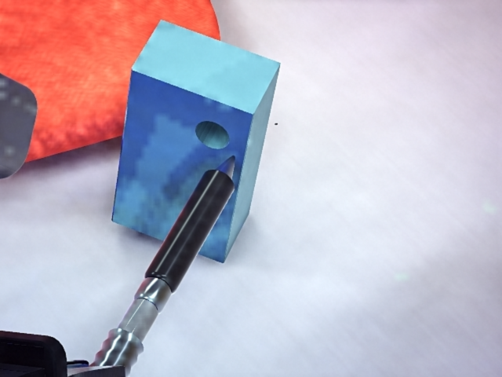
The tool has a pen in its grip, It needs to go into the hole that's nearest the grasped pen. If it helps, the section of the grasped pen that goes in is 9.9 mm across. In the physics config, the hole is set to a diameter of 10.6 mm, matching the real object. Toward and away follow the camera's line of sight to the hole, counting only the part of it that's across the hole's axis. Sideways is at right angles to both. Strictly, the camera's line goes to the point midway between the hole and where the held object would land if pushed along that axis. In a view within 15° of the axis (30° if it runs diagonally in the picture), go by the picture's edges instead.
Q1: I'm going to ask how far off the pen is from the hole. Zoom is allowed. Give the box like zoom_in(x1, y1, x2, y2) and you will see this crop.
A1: zoom_in(160, 90, 330, 260)
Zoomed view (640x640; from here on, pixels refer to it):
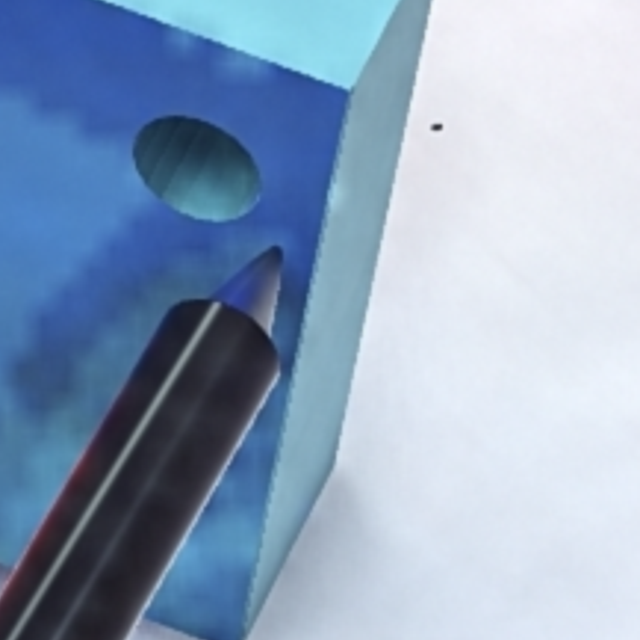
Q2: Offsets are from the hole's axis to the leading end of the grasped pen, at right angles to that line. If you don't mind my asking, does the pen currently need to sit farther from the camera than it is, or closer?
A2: closer
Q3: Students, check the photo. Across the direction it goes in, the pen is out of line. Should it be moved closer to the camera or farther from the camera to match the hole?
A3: Closer
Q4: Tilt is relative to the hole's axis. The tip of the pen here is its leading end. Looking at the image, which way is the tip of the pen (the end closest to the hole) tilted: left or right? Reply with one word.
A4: right
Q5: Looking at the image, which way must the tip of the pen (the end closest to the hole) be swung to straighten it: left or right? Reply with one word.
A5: left
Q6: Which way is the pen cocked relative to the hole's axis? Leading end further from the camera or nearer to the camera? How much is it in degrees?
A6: Nearer, 5°
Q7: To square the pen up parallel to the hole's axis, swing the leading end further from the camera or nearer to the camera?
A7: Further
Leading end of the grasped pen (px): [277, 249]
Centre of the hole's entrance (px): [196, 168]
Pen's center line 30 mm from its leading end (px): [117, 525]
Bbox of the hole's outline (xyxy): [132, 115, 261, 220]
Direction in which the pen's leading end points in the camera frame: [0.40, -0.70, 0.60]
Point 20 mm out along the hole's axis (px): [102, 341]
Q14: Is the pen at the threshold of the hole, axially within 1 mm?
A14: Yes
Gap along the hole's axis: 0.8 mm
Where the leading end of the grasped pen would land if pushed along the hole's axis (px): [280, 243]
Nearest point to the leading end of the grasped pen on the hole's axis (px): [193, 175]
